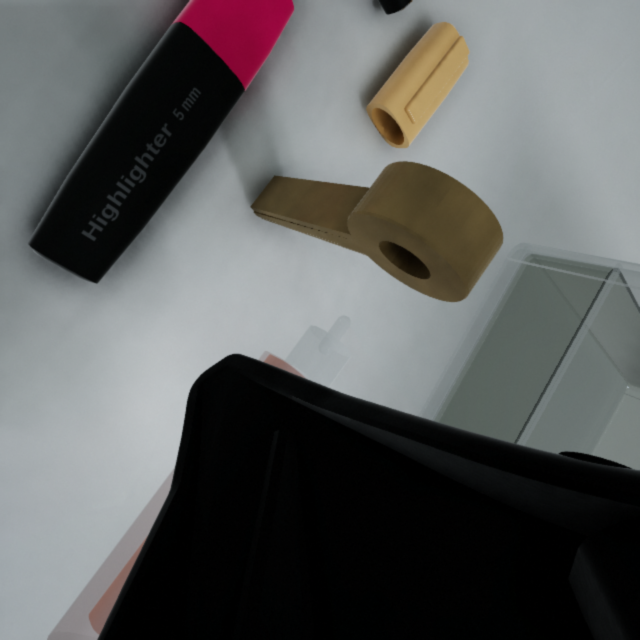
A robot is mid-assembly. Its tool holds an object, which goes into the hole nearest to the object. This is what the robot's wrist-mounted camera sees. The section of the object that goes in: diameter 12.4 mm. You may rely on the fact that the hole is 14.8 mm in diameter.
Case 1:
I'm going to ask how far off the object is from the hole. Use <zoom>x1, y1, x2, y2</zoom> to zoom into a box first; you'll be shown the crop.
<zoom>290, 180, 500, 390</zoom>
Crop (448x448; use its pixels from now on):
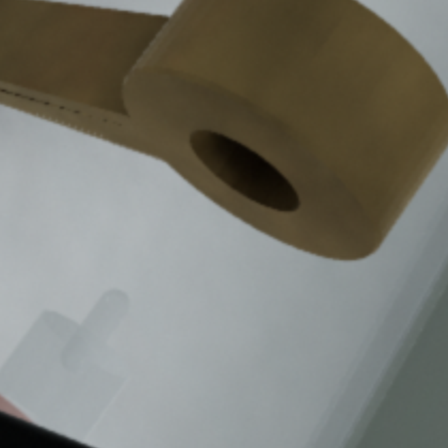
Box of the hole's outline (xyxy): [189, 130, 299, 211]
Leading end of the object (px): [123, 292]
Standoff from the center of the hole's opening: 19 mm
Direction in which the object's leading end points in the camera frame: [0.58, -0.77, 0.26]
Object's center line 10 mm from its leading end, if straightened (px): [73, 361]
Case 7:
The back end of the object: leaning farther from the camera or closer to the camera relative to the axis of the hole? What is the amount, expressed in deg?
8° closer
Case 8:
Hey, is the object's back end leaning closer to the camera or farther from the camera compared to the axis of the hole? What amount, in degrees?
8° closer
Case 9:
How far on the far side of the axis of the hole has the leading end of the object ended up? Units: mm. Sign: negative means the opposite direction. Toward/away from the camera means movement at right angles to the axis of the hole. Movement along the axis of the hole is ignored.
4
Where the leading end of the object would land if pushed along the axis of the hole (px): [214, 164]
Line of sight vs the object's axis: 73°
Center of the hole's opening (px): [243, 171]
